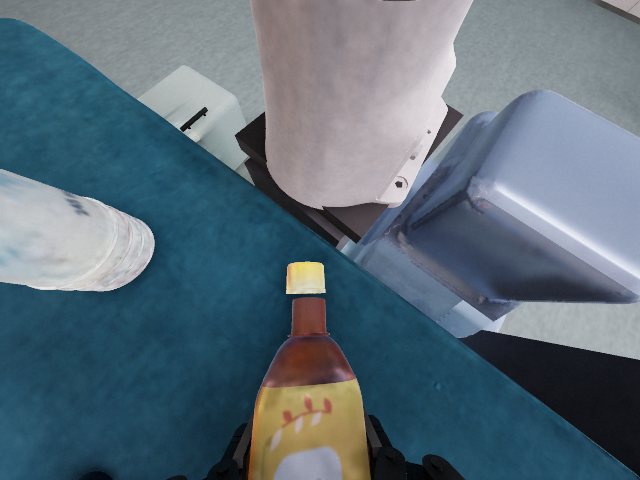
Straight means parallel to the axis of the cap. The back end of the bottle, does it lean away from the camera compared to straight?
No
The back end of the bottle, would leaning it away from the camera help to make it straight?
Yes
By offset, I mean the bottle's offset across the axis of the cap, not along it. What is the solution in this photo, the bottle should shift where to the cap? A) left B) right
A
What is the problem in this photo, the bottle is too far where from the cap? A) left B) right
B
